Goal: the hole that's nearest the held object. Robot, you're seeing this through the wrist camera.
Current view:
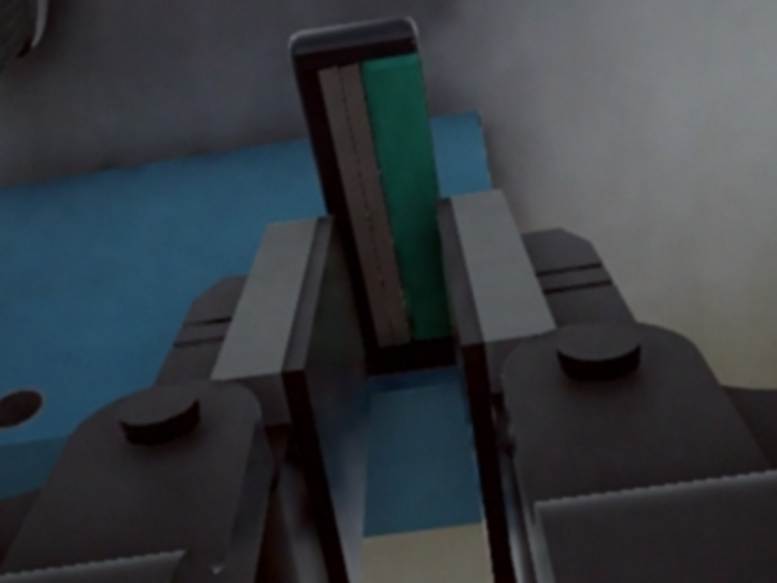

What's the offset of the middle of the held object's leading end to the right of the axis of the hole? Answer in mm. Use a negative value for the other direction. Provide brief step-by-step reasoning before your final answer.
Leading end at (410, 343), hole at (411, 352)
Gap along the axis ≈ 1.0 mm
Pushed straight in, it lands at (411, 350)
Its miss has a component of 1.0 px to the right
Scale that way ≈ 8.83 px/mm
Offset = 1.0 / 8.83 = 0.1 mm
So: 0.1

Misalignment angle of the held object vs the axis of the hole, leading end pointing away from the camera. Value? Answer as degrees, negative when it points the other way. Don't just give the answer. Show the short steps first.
If it were straight, the held object would be seen about 52° from end-on
It's seen about 45° from end-on
Its back end leans 52 - 45 = 7° nearer to the camera, so its leading end points further from the camera
So: 7

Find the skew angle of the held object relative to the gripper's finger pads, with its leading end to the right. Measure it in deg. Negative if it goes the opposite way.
0

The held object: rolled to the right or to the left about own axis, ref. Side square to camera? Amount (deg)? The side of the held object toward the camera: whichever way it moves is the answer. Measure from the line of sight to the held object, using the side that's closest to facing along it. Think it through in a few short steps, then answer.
Across its leading end, its midline runs from (361, 350) to (459, 337)
Square to the camera, that would run from (361, 353) to (459, 334)
So it's rolled about 4° to the left
So: Left, 4°

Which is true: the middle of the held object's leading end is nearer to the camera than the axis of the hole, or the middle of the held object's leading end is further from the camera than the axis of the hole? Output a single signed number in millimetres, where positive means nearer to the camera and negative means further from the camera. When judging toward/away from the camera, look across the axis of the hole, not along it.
-0.3

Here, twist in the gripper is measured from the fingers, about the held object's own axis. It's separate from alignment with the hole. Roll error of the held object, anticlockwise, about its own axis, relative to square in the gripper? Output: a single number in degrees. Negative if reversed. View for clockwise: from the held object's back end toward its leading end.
-1

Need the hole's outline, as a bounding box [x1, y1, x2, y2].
[354, 329, 468, 376]

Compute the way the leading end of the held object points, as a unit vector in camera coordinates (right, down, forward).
[0.14, 0.69, 0.71]

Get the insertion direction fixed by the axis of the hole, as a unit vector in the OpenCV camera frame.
[0.17, 0.77, 0.62]
